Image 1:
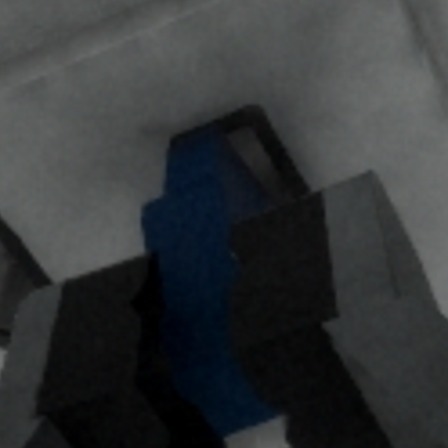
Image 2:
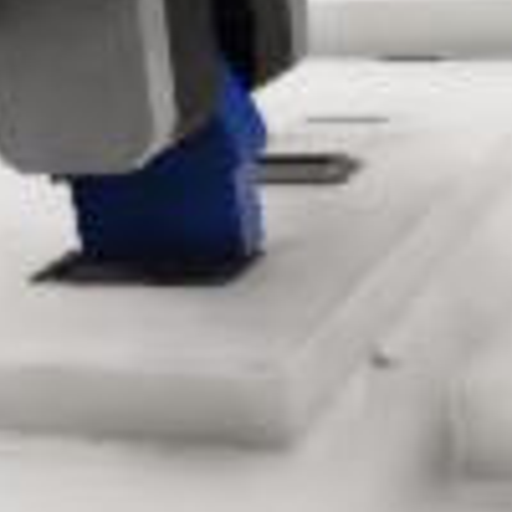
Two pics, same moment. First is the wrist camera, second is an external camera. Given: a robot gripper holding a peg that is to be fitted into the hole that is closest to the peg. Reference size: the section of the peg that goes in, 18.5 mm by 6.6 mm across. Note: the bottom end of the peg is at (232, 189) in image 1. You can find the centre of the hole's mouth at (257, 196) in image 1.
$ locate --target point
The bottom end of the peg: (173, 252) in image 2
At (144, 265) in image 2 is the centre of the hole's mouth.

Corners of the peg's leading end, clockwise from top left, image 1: (167, 146), (216, 123), (295, 230), (248, 250)
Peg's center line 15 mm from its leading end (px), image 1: (233, 292)
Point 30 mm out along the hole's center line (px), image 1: (260, 431)
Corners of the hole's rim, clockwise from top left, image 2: (48, 277), (82, 253), (241, 254), (212, 279)
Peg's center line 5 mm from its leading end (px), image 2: (166, 207)
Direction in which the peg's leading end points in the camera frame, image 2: [0.08, 0.88, 0.46]
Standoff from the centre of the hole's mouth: 0.8 mm
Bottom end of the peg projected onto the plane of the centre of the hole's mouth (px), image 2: (174, 259)
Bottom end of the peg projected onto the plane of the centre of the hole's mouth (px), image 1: (233, 184)
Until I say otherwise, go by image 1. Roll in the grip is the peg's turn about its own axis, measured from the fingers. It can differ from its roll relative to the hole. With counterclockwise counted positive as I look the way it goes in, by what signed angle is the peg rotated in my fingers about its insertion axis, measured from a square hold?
5.3°
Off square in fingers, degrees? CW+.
-5.3°
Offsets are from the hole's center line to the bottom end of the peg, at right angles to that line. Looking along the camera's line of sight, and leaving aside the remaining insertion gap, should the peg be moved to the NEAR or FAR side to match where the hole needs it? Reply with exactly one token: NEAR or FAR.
FAR
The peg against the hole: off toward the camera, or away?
toward the camera
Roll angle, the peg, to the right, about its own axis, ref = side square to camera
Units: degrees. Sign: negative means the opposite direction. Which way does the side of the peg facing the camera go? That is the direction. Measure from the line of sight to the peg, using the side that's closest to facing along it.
-30.0
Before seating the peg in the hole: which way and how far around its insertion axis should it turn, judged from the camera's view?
clockwise 4.4°
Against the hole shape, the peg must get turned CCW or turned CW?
CW
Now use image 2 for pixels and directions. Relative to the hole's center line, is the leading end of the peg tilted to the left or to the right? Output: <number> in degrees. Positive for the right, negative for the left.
+1.8
